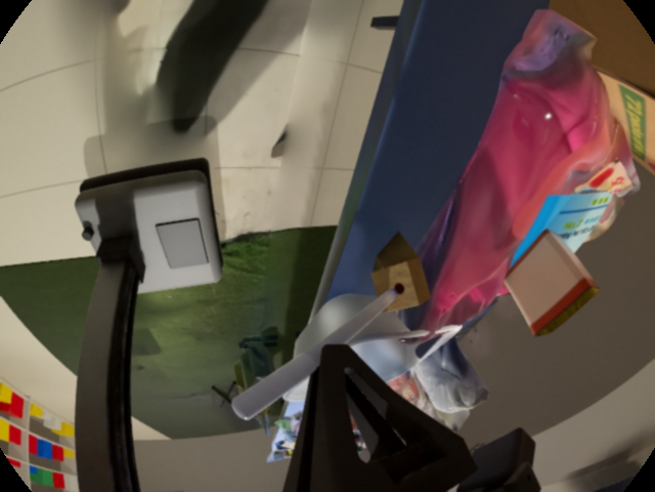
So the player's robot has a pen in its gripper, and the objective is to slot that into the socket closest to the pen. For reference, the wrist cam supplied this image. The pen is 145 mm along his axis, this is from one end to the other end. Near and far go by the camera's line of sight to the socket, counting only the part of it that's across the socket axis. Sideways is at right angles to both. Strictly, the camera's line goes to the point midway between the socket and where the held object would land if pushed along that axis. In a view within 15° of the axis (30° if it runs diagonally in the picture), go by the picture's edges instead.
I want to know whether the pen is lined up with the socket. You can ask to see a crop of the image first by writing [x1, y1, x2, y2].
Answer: [340, 250, 450, 360]
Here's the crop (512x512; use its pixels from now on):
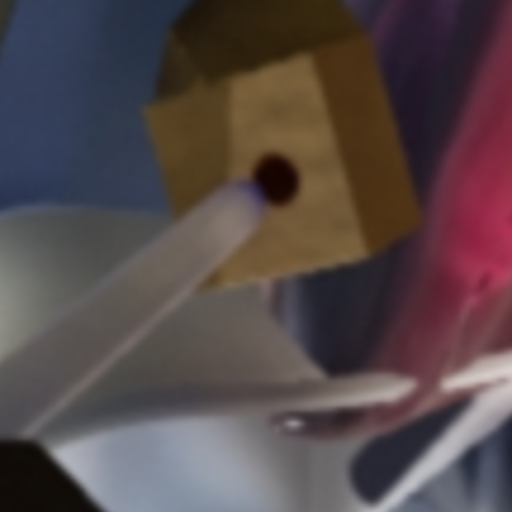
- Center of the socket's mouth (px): (275,180)
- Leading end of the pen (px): (248,198)
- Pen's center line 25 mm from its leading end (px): (185,253)
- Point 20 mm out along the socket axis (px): (218,203)
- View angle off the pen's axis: 30 deg
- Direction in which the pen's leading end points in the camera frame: [0.58, -0.18, 0.79]
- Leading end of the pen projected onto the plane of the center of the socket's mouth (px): (300,176)

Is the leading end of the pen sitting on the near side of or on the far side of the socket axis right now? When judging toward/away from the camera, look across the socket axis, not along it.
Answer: Near side

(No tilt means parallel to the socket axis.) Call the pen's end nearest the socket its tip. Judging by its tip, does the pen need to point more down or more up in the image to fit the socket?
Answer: down

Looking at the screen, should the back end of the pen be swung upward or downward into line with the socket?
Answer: upward

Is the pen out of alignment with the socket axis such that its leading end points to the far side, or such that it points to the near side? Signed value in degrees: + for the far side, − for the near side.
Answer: 5

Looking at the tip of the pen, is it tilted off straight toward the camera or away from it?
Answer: Away
